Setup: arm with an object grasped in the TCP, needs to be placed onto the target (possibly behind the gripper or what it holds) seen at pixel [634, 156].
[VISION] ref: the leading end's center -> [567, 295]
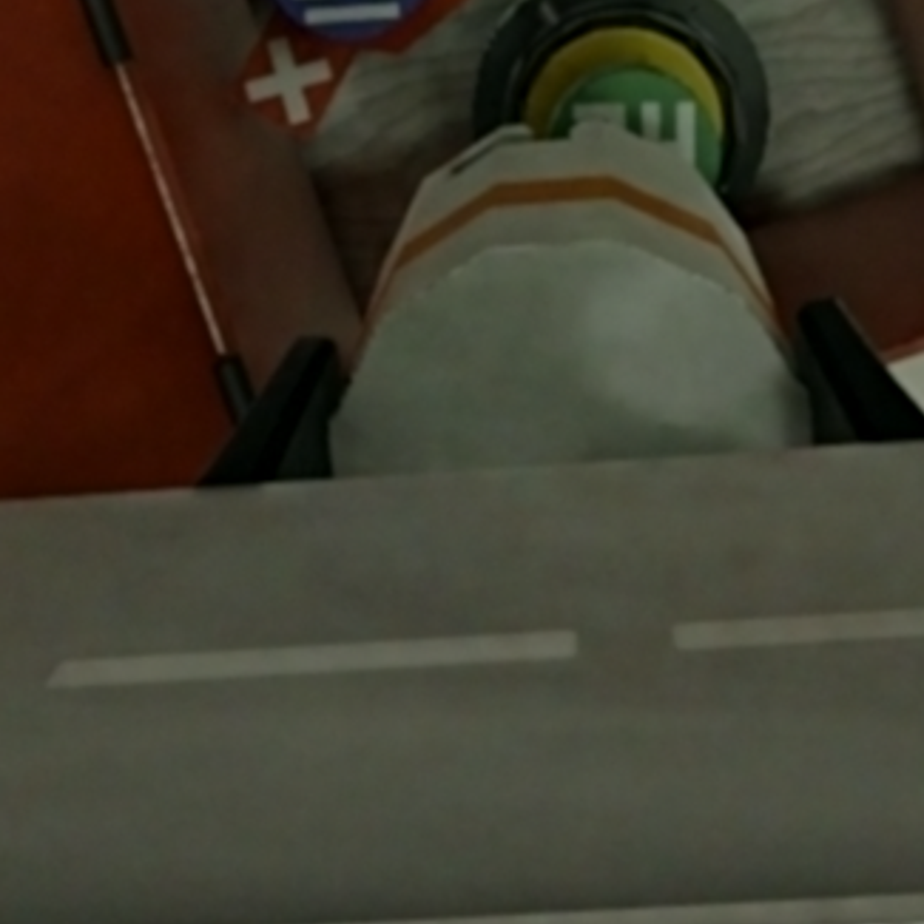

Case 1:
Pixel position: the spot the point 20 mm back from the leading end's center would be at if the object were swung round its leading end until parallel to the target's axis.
[570, 344]
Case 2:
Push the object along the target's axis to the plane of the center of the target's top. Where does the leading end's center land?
[564, 257]
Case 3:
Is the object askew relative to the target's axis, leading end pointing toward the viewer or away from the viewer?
toward
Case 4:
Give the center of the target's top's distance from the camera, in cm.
21.1 cm
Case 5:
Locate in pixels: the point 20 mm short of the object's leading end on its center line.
[568, 356]
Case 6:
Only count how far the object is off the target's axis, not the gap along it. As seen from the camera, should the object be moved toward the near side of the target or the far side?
near
